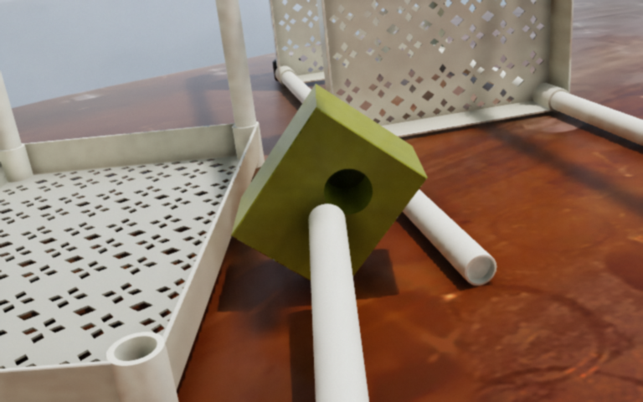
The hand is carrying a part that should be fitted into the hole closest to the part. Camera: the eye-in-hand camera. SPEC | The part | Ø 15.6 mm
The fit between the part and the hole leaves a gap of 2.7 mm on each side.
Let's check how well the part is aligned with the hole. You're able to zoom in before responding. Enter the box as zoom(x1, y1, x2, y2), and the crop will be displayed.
zoom(230, 170, 420, 360)
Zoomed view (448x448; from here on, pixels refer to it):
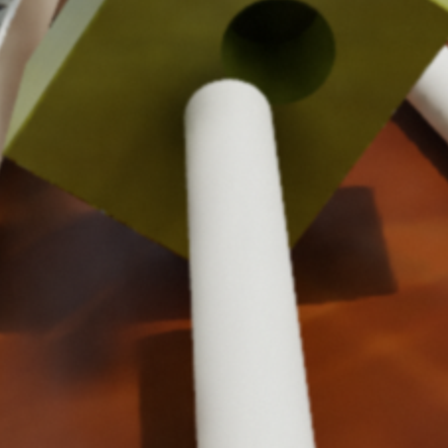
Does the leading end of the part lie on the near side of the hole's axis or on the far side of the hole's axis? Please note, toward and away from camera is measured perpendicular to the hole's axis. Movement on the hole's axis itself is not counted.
Far side
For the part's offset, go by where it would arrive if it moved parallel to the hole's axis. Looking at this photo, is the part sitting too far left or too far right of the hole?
It's sitting too far left.
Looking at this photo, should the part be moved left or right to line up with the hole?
It should be moved right.
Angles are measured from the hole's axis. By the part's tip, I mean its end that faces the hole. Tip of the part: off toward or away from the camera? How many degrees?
Toward, 9°
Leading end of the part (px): (227, 116)
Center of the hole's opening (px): (278, 51)
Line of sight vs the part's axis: 32°
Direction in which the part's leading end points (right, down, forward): [-0.04, -0.50, 0.86]
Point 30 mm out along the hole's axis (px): (287, 117)
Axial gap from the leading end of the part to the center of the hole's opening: 6.7 mm
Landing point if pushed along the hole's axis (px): (226, 101)
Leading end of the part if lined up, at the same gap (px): (280, 65)
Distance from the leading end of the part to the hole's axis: 13.6 mm
